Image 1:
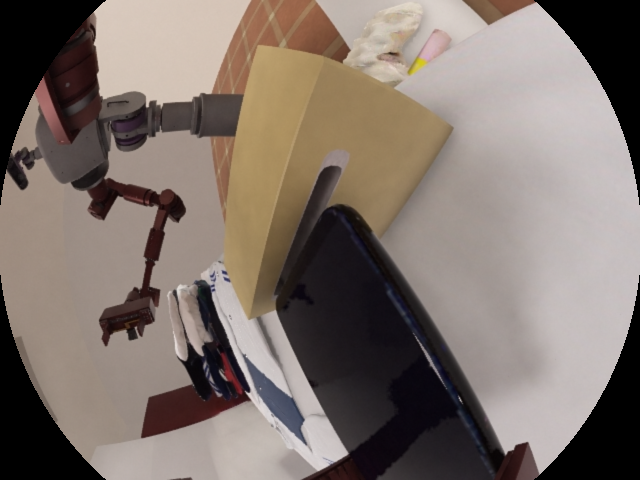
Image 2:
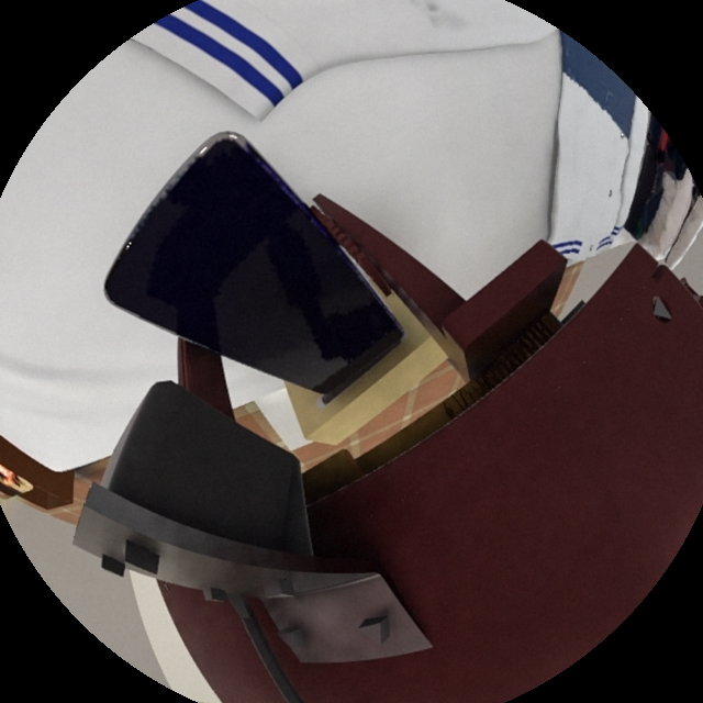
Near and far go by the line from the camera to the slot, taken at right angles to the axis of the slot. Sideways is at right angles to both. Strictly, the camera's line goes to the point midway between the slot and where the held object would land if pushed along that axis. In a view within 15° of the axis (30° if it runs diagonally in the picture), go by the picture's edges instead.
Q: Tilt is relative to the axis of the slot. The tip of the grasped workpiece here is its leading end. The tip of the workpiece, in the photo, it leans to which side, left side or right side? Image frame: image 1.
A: right
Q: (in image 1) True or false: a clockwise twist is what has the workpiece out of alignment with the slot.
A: True
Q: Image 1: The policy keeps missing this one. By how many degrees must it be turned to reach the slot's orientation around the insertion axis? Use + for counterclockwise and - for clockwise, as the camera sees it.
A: 2°
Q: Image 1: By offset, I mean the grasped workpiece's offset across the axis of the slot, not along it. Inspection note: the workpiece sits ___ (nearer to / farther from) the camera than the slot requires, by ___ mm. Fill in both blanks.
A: Farther from, 5.2 mm
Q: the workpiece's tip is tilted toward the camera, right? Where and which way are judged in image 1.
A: no
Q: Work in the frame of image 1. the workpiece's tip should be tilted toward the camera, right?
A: yes
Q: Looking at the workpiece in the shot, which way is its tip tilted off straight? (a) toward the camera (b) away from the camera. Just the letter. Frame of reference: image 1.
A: b
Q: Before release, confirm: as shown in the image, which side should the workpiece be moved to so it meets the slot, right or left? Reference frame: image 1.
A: Right
